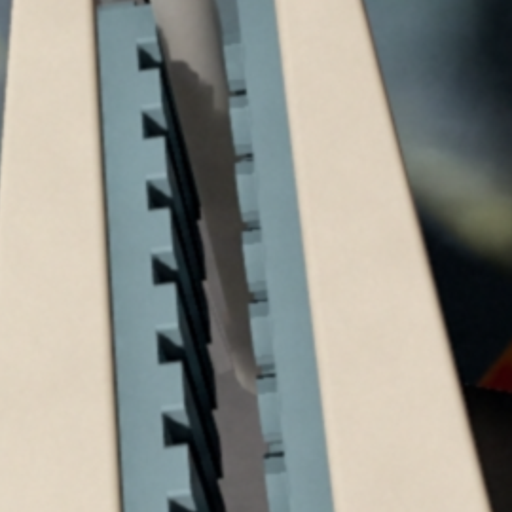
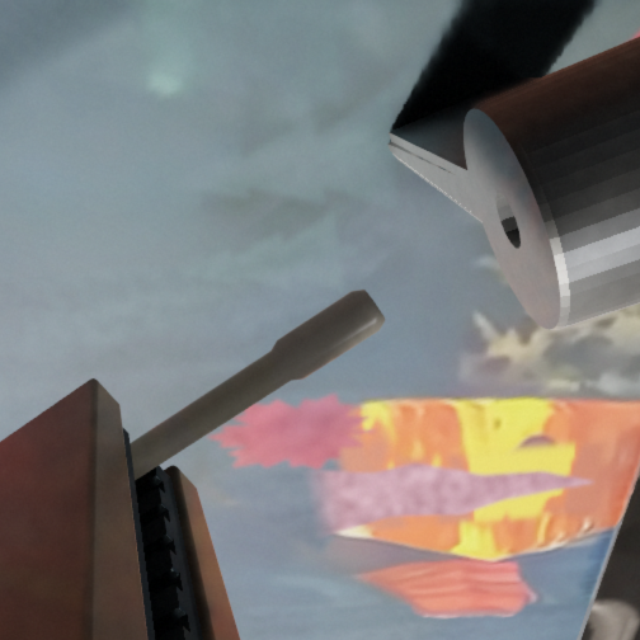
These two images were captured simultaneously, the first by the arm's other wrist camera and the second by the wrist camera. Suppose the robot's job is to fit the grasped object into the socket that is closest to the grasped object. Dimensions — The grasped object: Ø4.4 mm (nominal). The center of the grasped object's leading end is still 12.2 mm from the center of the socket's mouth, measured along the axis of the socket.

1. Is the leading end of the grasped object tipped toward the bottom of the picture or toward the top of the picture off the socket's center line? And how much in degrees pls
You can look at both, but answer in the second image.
up, 14°
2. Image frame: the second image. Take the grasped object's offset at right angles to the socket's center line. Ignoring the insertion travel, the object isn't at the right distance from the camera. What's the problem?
It's too far from the camera.
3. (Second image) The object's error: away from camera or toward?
Away from the camera.
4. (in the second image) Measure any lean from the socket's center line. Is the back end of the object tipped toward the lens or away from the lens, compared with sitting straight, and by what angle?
Toward the lens, 2°
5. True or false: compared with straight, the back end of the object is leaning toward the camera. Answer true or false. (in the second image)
true
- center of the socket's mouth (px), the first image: (295, 459)
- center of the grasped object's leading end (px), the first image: (266, 373)
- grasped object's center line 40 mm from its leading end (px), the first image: (197, 62)
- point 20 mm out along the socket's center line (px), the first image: (322, 305)
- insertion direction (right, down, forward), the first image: [-0.11, 0.66, 0.74]
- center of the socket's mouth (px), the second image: (507, 220)
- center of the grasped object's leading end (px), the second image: (374, 304)
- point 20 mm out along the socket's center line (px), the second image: (279, 304)
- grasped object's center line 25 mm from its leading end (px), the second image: (152, 449)
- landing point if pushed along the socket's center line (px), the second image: (515, 254)
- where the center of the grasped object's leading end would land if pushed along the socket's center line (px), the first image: (253, 464)
